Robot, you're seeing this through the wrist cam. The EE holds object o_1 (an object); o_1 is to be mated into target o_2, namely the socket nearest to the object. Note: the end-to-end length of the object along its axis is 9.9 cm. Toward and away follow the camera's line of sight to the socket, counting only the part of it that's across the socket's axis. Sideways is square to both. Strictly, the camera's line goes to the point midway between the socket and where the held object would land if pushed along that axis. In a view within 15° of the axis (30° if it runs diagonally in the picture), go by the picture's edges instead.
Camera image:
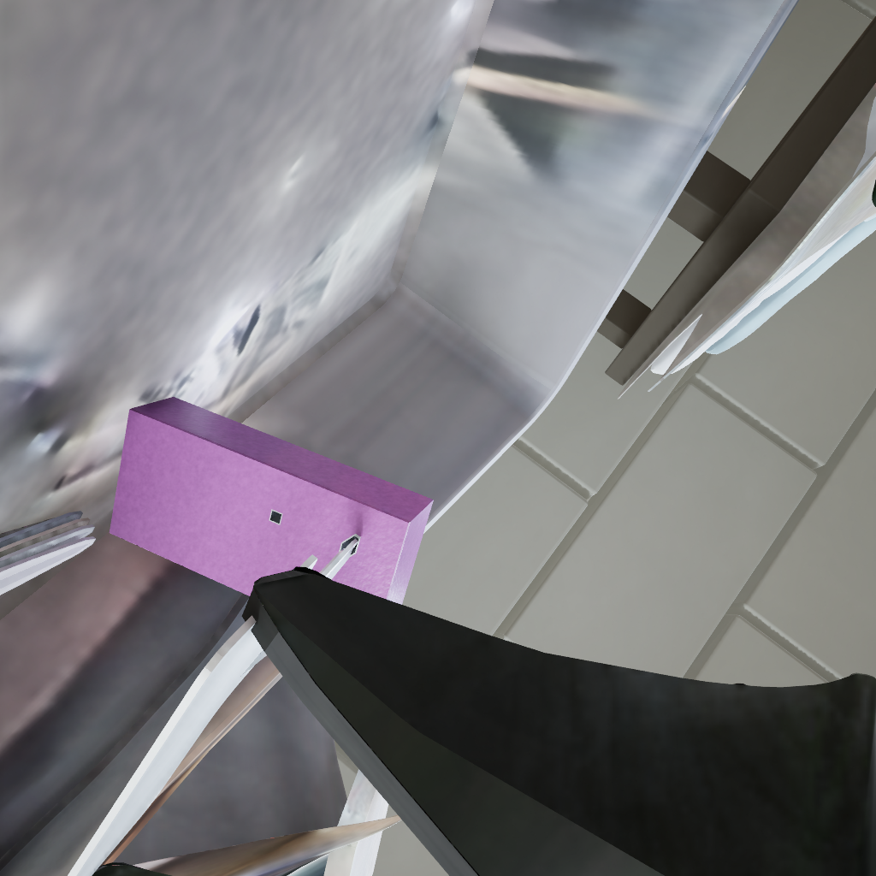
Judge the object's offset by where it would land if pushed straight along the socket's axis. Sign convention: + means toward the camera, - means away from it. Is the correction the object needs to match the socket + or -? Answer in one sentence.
The correction is -.
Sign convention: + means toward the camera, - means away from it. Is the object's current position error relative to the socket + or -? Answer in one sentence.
The error is +.
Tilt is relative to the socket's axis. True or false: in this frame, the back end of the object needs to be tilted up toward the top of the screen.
True
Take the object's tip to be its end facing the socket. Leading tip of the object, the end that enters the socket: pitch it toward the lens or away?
Toward the lens
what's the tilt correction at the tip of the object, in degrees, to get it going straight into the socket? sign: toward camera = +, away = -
+2.7°
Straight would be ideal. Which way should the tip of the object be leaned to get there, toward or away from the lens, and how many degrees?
Toward the lens, 2.7°
